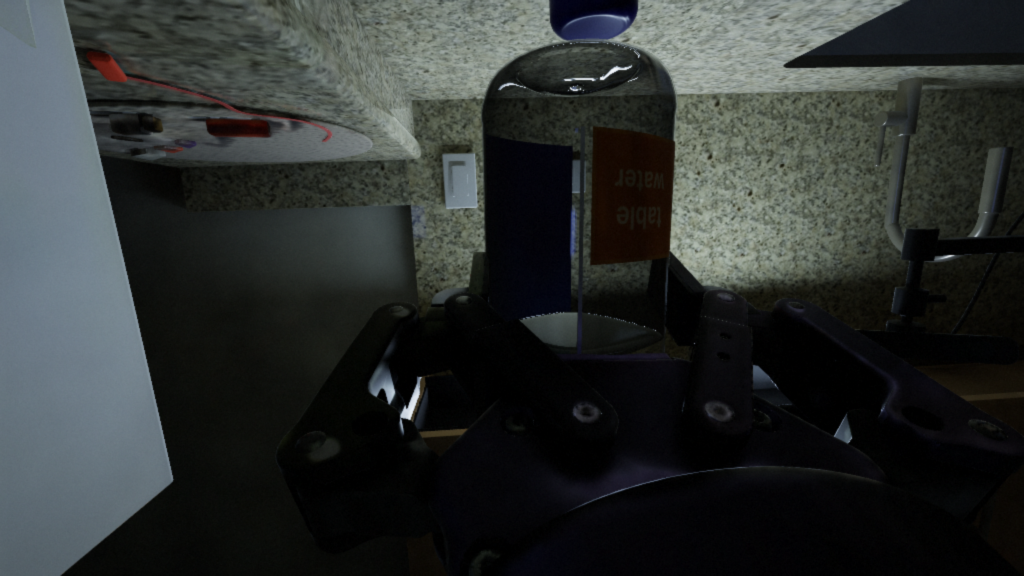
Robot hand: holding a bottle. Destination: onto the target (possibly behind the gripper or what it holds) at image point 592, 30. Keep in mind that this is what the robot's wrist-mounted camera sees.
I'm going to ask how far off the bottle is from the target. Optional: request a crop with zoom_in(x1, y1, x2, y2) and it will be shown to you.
zoom_in(380, 0, 750, 370)
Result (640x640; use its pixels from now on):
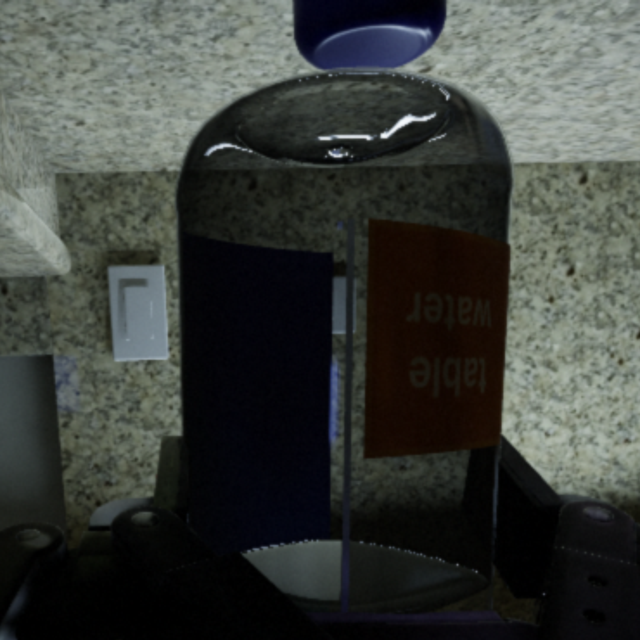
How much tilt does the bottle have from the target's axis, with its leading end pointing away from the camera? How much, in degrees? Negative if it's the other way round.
1
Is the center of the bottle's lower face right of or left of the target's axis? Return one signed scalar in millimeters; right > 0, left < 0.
-6
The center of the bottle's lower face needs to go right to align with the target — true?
Yes
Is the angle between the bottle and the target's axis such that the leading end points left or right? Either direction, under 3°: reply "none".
none
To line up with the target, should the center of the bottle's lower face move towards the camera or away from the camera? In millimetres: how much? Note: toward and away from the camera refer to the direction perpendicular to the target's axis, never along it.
2 mm away
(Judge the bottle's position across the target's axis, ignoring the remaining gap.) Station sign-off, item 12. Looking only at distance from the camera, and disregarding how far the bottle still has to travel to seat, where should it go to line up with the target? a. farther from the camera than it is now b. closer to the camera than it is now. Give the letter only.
a
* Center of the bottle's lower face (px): (340, 121)
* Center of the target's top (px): (368, 52)
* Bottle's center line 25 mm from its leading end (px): (338, 246)
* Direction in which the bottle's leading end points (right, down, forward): [-0.01, -0.99, -0.17]
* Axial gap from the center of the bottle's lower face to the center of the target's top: 13 mm
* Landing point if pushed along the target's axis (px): (339, 51)
